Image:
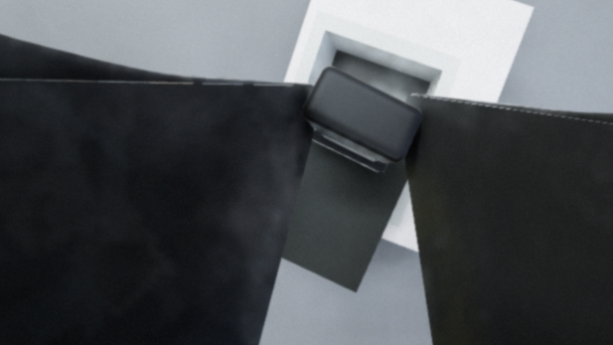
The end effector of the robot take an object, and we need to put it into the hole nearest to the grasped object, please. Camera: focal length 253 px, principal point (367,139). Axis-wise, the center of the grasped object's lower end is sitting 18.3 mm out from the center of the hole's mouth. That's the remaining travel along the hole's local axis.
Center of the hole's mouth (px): (358,119)
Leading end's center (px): (330,184)
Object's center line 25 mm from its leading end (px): (326,190)
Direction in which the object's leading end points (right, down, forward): [-0.08, 0.11, 0.99]
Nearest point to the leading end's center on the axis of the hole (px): (354,118)
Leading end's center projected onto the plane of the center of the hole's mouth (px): (338,176)
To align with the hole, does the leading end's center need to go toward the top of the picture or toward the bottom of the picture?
Up
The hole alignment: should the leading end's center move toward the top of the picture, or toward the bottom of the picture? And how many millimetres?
29.5 mm up
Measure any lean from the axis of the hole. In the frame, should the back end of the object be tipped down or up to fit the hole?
down
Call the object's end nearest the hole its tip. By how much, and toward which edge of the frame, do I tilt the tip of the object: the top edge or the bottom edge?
8.8° toward the top edge
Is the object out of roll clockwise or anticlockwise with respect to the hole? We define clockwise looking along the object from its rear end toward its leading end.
Clockwise
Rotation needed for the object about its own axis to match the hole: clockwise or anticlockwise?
Anticlockwise
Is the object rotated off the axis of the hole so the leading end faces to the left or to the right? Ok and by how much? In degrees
8.6° left
